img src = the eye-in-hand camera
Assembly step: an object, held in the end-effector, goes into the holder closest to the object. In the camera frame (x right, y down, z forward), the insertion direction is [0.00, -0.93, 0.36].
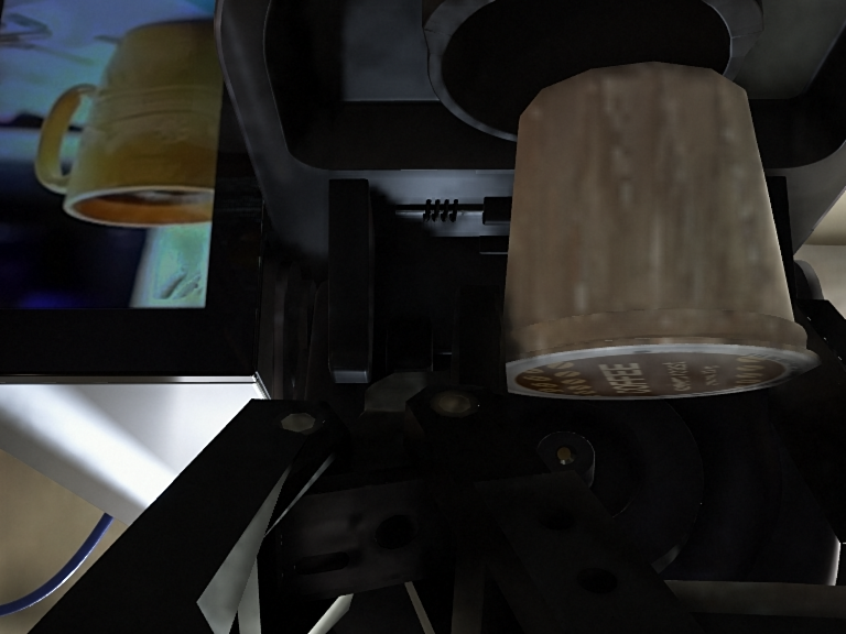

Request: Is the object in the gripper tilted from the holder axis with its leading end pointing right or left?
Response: right

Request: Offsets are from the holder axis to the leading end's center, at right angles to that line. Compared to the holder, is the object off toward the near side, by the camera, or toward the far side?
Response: Toward the far side, 6 mm.

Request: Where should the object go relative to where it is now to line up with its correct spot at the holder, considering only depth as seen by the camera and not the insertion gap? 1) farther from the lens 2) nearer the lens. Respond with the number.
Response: 2

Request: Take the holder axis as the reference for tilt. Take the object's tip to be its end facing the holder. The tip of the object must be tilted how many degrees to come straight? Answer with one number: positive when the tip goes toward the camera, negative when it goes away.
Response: -8°
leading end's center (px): (632, 111)
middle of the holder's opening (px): (583, 66)
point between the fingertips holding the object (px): (629, 343)
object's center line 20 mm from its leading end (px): (638, 227)
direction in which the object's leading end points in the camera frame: [-0.01, -0.98, 0.22]
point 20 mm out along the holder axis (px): (591, 174)
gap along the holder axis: 6 mm
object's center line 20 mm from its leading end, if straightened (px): (642, 220)
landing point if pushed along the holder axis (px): (629, 80)
